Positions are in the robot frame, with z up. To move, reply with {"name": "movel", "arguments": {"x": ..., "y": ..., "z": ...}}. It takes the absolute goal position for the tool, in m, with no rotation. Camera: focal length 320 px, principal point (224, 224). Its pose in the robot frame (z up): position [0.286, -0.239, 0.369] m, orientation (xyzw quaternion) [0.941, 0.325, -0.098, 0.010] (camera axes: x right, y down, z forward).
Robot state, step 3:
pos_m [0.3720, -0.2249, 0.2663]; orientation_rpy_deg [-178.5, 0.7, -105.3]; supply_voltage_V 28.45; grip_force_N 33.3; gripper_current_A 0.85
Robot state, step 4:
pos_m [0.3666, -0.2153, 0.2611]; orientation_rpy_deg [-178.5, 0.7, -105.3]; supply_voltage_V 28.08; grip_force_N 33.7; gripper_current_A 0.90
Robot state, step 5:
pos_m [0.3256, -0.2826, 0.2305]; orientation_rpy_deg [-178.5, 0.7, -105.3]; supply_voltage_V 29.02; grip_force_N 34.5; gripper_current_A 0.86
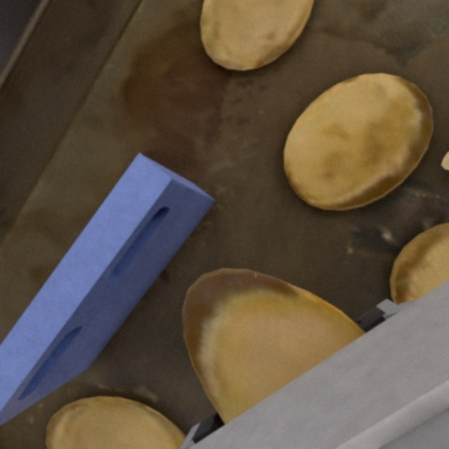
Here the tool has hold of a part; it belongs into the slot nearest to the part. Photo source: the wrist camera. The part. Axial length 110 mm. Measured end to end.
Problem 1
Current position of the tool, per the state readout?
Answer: [0.3256, -0.2826, 0.2305]

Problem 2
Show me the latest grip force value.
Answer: 34.5 N

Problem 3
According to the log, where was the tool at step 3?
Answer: [0.3720, -0.2249, 0.2663]
